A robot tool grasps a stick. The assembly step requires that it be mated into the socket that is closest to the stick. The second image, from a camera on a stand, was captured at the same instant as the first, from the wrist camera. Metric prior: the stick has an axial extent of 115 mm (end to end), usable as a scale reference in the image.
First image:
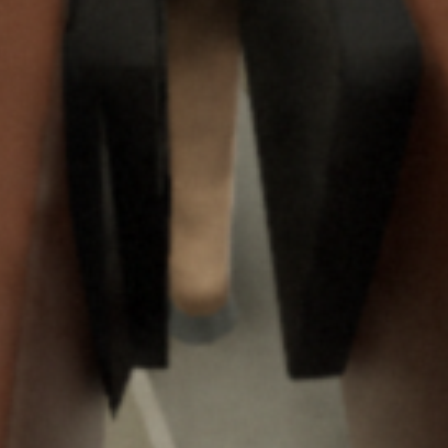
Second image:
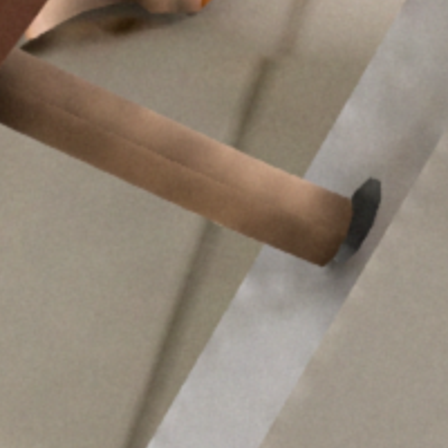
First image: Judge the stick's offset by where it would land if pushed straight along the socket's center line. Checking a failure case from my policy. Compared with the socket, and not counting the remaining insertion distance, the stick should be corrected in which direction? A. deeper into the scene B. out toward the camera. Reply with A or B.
B
